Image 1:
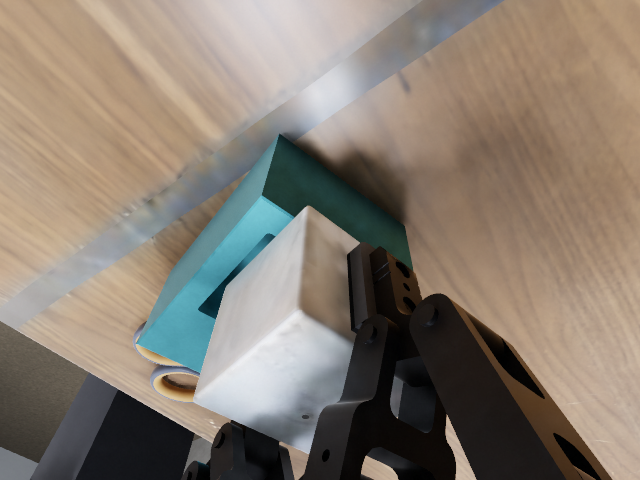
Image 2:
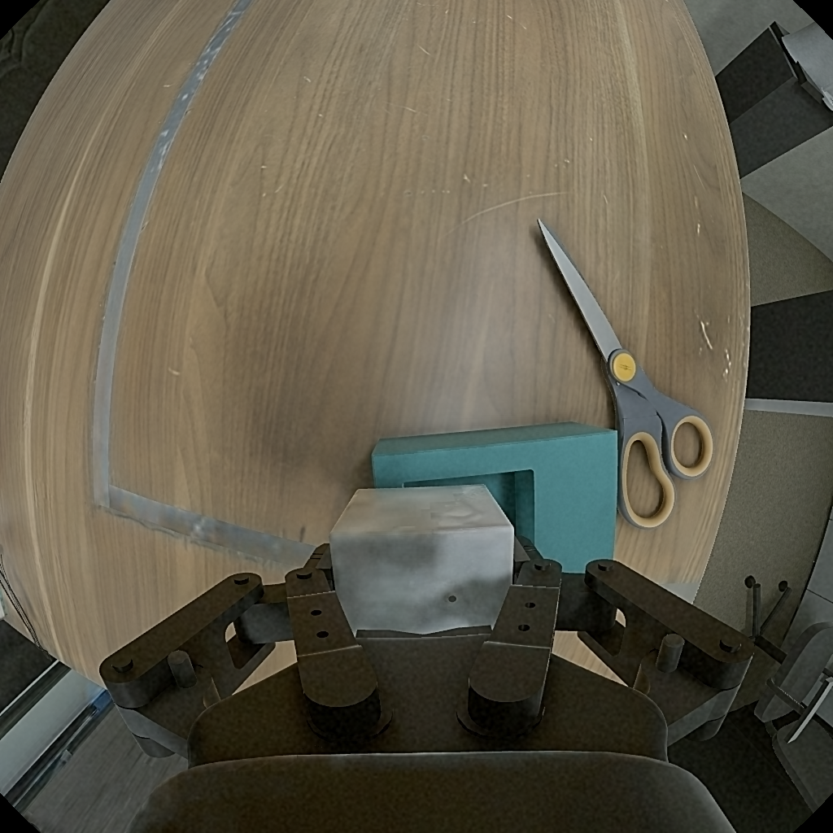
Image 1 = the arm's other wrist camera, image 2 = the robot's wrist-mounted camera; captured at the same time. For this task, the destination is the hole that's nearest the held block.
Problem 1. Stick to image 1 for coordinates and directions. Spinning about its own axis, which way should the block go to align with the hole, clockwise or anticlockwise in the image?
It should go anticlockwise.
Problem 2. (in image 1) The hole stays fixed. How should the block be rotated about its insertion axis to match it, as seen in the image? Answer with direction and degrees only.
counterclockwise 2 degrees
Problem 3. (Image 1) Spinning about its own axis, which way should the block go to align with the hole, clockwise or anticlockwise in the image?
It should go anticlockwise.
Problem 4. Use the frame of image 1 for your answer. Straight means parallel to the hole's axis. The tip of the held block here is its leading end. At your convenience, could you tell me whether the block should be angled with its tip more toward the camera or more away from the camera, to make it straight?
Toward
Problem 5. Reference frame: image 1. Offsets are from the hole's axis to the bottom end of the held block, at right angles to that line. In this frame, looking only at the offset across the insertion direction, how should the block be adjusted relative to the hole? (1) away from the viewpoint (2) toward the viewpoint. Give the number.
1
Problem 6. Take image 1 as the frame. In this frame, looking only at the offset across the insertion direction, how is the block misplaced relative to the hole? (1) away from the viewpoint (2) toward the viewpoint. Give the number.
2
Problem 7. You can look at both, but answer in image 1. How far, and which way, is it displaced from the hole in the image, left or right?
11.9 mm right
